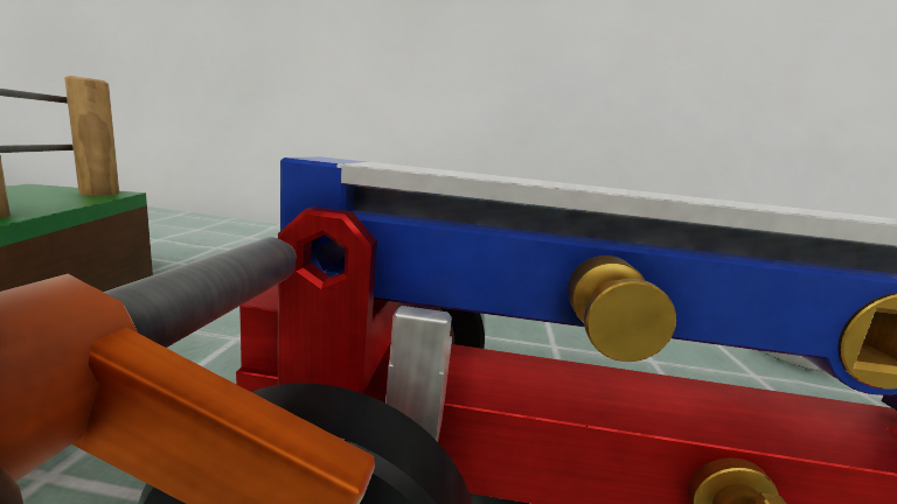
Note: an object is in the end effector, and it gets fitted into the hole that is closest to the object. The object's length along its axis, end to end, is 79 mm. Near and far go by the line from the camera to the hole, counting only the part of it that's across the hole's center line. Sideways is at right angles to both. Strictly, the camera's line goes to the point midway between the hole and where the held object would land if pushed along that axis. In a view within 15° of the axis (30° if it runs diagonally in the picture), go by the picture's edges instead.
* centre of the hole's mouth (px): (321, 260)
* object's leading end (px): (284, 254)
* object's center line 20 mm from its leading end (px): (209, 288)
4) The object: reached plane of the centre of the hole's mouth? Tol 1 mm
no
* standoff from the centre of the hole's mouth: 6 mm
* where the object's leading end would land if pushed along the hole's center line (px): (300, 247)
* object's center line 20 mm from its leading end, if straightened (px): (211, 291)
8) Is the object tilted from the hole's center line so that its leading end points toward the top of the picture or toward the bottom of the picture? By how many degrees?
1.2° down
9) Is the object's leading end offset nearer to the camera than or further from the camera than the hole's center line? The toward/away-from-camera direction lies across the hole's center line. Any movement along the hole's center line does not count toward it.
further
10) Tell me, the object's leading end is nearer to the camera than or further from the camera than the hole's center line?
further
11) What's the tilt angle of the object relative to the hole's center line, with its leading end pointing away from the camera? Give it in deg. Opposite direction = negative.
0.0
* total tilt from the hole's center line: 1.2°
